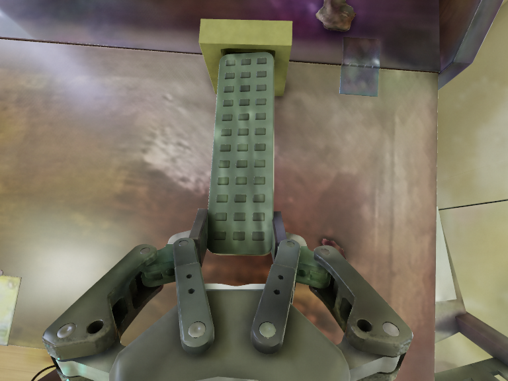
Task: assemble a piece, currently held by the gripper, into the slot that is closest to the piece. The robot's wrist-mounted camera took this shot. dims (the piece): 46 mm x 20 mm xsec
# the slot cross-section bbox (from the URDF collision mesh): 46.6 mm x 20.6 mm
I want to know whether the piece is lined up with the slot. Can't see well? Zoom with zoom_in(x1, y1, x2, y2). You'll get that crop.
zoom_in(130, 10, 380, 260)
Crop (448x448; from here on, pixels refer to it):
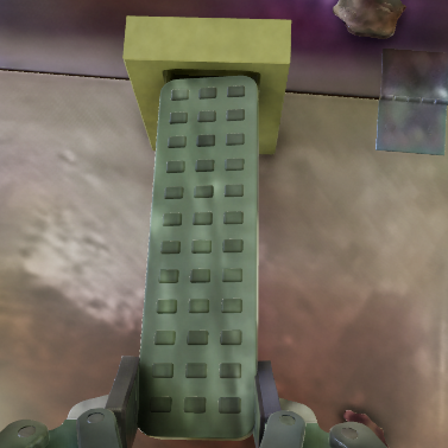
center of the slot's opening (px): (212, 84)
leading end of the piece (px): (210, 90)
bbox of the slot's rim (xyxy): [161, 68, 261, 99]
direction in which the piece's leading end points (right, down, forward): [0.02, -0.96, 0.29]
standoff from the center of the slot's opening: 0.0031 m
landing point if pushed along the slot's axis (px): (211, 84)
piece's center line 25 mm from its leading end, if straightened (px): (208, 137)
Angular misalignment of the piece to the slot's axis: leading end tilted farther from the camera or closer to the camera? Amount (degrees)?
7.5° farther
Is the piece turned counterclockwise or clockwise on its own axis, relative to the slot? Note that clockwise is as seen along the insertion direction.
counterclockwise
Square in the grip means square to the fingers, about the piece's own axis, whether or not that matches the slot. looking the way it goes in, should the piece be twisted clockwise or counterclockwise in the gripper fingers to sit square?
clockwise
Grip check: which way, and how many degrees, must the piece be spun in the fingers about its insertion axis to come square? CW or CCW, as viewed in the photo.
CW 7.6°
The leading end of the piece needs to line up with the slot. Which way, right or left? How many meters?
0.0004 m right
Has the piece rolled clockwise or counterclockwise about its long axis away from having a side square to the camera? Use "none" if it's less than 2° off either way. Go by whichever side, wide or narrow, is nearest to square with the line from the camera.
counterclockwise
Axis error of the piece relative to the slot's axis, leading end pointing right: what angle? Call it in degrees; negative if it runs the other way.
-0.8
